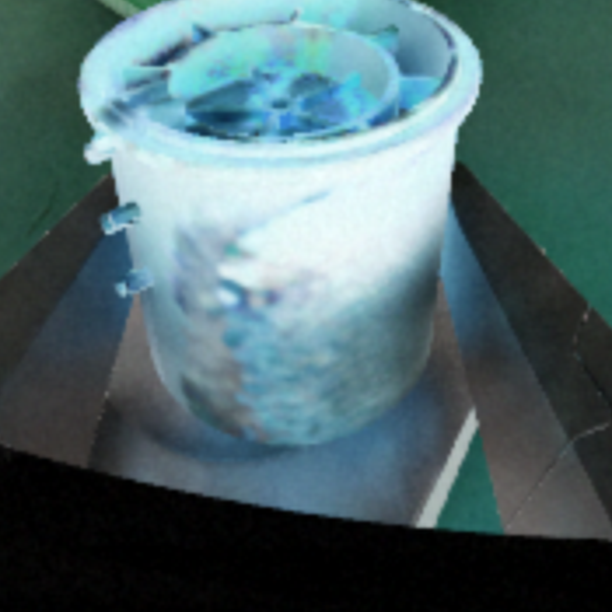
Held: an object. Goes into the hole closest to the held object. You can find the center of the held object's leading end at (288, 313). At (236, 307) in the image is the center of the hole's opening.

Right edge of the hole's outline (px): (380, 302)
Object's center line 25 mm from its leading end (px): (284, 208)
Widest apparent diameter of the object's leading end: 282 px
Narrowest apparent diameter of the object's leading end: 227 px
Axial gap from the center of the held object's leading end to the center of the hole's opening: 5.4 mm
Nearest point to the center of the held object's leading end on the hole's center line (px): (235, 292)
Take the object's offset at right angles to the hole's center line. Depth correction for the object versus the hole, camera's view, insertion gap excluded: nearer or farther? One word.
farther
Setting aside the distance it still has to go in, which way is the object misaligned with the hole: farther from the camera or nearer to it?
Nearer
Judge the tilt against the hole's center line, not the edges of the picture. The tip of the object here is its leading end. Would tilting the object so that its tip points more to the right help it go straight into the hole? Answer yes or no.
no
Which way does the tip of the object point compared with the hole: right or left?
Right
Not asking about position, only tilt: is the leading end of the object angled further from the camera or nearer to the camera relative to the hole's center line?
Nearer
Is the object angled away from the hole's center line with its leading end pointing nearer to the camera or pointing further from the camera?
Nearer
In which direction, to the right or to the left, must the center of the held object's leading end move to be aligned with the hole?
Left
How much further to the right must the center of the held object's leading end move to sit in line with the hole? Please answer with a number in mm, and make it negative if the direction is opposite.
-9.8
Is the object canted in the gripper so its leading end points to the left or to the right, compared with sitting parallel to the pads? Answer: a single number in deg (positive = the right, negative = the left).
0
